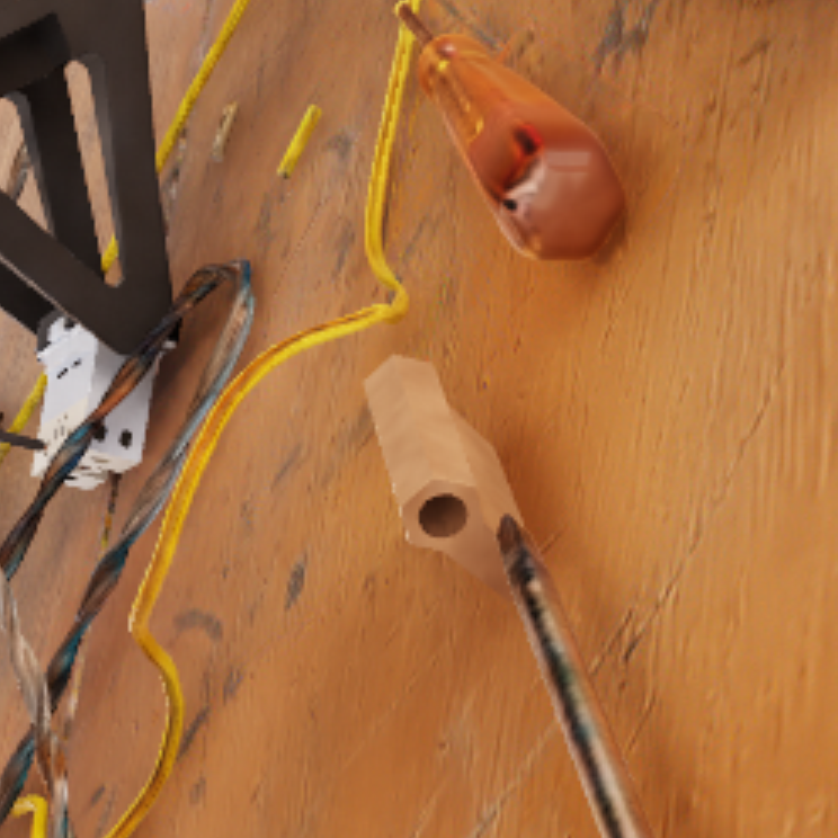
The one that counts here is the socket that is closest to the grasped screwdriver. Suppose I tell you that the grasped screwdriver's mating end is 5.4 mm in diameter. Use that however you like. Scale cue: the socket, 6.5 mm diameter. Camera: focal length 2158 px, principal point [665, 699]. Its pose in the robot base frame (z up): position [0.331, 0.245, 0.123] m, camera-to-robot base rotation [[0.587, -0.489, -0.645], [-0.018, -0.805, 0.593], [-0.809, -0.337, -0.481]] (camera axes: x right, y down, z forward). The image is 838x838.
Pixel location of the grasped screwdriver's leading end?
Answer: [506, 516]
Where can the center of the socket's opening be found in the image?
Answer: [443, 516]
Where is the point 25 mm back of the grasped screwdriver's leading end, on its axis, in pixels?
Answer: [546, 619]
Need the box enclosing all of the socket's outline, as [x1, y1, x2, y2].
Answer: [418, 494, 468, 538]
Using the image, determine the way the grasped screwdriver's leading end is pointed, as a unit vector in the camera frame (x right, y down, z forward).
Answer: [-0.25, -0.57, 0.78]
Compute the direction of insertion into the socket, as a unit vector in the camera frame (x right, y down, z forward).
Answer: [-0.24, -0.56, 0.79]
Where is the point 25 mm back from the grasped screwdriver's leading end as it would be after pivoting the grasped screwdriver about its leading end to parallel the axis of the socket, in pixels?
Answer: [543, 617]
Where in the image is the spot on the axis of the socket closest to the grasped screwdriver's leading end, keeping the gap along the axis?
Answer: [443, 517]
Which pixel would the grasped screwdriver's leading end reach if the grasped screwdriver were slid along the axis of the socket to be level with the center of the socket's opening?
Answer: [505, 514]
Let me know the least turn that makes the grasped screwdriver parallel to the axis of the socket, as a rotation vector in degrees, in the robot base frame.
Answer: [-1, 0, 0]
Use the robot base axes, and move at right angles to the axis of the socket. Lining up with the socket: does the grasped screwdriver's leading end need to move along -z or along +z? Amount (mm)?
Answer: 7.3 mm +z
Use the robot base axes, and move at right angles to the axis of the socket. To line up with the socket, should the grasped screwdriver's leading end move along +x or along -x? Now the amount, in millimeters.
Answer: 3.5 mm -x
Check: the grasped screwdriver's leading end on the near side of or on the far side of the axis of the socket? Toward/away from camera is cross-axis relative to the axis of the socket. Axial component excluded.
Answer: far side
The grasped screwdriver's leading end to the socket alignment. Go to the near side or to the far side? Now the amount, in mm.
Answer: 2.8 mm to the near side
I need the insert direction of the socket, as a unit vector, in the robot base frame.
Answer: [-0.38, 0.92, 0.00]
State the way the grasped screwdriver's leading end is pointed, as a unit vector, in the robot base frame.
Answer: [-0.38, 0.93, 0.02]
